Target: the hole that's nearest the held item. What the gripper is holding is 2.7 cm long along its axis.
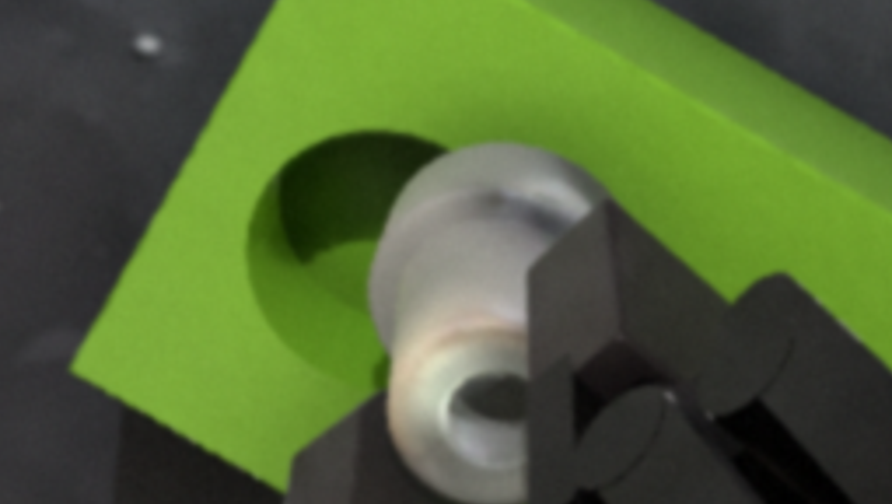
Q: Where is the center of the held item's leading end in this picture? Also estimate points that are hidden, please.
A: (511, 256)

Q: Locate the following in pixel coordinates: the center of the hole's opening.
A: (383, 263)

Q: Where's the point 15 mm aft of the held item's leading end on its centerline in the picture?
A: (483, 344)

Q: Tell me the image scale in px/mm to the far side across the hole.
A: 11.5

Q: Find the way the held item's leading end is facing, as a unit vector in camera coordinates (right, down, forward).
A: [0.17, -0.35, 0.92]

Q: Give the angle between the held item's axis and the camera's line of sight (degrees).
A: 27°

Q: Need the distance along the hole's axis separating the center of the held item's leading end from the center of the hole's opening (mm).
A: 2.8 mm

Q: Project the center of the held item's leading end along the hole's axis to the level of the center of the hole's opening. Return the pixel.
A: (514, 244)

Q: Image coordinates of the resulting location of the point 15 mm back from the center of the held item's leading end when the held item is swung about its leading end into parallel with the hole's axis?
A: (497, 321)

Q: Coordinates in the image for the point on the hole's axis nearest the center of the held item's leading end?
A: (379, 274)

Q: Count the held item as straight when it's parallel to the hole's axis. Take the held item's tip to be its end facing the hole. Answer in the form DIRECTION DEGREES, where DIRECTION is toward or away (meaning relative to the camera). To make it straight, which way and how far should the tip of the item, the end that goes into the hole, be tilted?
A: away 8

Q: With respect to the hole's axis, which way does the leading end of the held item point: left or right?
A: right

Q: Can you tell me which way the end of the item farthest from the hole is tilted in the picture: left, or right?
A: Left

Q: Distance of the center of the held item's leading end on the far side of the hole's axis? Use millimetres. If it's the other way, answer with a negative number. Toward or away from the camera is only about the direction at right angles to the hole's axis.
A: -4.7

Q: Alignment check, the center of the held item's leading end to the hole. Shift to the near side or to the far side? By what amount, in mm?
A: far side, 4.7 mm

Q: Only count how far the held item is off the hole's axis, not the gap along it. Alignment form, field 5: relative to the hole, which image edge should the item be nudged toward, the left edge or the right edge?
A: Left edge

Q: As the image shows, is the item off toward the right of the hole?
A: Yes

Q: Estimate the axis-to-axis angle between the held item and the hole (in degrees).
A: 9°
